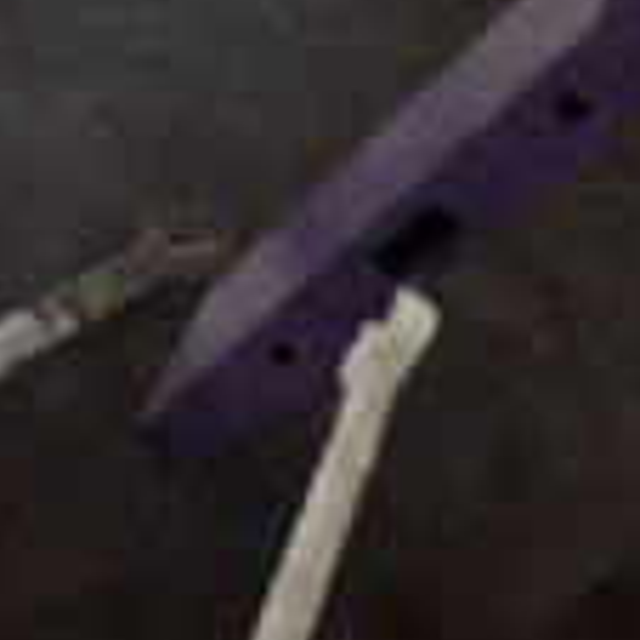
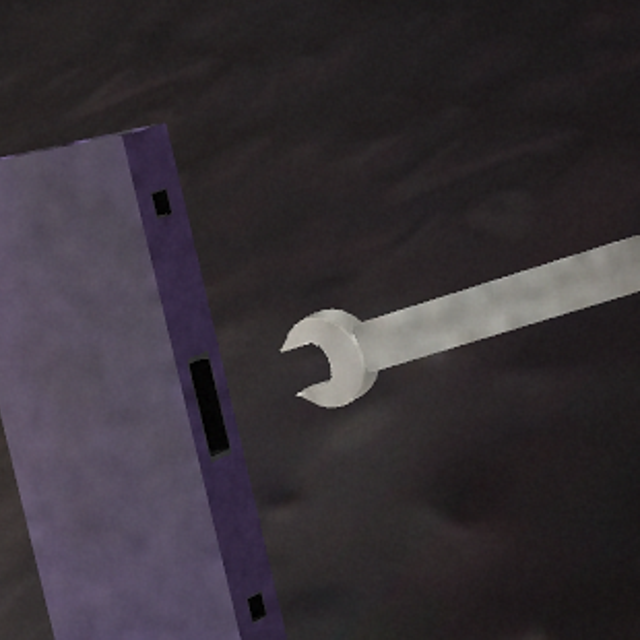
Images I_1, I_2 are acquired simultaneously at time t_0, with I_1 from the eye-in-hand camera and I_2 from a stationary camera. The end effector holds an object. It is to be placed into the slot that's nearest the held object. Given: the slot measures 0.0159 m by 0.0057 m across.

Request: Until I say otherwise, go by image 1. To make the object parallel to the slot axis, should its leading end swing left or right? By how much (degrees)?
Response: right, 2°
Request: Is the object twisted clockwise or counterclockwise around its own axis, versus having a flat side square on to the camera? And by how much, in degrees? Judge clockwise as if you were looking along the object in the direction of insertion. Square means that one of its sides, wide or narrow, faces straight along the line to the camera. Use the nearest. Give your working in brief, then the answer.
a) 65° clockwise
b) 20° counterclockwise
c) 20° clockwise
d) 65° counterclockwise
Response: Across its leading end, its midline runs from [385, 302] to [414, 324]
Square to the camera, that would run from [382, 307] to [417, 319]
So it's rolled about 20° clockwise
So: c
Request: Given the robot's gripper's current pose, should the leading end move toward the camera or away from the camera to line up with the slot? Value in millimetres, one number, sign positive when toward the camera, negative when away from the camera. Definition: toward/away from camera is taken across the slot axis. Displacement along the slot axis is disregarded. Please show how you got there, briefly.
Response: Image 1: leading end at [400, 313], slot at [415, 242]
Image 2: leading end at [294, 369], slot at [209, 406]
Let g be the gap along the axis, d the offset away from image 1's camera, and s the offset to the right in image 1
s ≈ 1.8 mm
In image 1 it looks 9.5 mm out along the axis: 0.67 g + 0.74 d = 9.5
In image 2 it looks -4.0 mm across the axis (down is positive): 0.87 d - 0.49 s = -4.0
Solving: g = 18.1 mm, d = -3.6 mm
So: -3.6
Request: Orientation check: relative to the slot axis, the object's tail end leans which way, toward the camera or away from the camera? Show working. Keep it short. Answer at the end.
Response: If it were straight, the object would be seen about 44° from end-on
It's seen about 37° from end-on
Its tail end leans 44 - 37 = 7° toward the camera, so its leading end points away from the camera
So: toward
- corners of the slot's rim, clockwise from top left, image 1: [368, 258], [434, 201], [464, 226], [397, 282]
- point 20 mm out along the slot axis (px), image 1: [376, 334]
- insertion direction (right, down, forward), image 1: [0.31, -0.47, 0.83]
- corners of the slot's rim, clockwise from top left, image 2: [188, 364], [208, 356], [230, 448], [210, 457]
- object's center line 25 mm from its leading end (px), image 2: [416, 331]
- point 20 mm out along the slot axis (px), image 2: [307, 392]
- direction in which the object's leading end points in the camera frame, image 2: [-0.73, 0.25, 0.64]
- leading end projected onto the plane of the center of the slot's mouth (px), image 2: [205, 382]
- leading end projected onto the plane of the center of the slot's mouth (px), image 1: [434, 230]
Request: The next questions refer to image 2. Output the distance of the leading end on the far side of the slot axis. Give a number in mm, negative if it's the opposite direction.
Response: -0.1
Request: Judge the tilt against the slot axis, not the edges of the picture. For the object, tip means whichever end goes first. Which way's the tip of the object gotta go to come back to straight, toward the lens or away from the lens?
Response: Toward
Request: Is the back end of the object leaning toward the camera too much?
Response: Yes
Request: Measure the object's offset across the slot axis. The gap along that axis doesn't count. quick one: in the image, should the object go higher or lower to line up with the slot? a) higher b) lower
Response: b
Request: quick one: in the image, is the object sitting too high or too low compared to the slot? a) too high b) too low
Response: a
